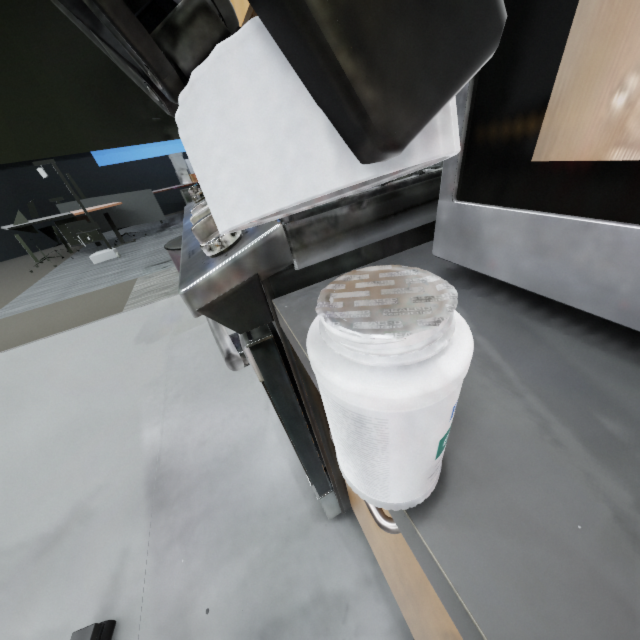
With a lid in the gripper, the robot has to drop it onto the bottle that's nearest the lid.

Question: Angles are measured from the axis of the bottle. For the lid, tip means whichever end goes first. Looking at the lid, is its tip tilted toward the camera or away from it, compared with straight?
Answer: toward
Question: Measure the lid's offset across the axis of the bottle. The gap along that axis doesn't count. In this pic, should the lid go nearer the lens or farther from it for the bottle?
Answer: Farther
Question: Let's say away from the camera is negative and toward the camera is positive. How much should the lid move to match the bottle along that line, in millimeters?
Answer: -4.3 mm
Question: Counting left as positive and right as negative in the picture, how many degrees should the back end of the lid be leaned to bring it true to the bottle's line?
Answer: -9.1°
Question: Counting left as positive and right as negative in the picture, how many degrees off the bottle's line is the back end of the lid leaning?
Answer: 9.1°
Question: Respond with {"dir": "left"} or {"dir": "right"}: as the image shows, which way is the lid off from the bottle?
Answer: {"dir": "left"}
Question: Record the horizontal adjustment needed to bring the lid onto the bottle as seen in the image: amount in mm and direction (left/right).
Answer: 11.2 mm right
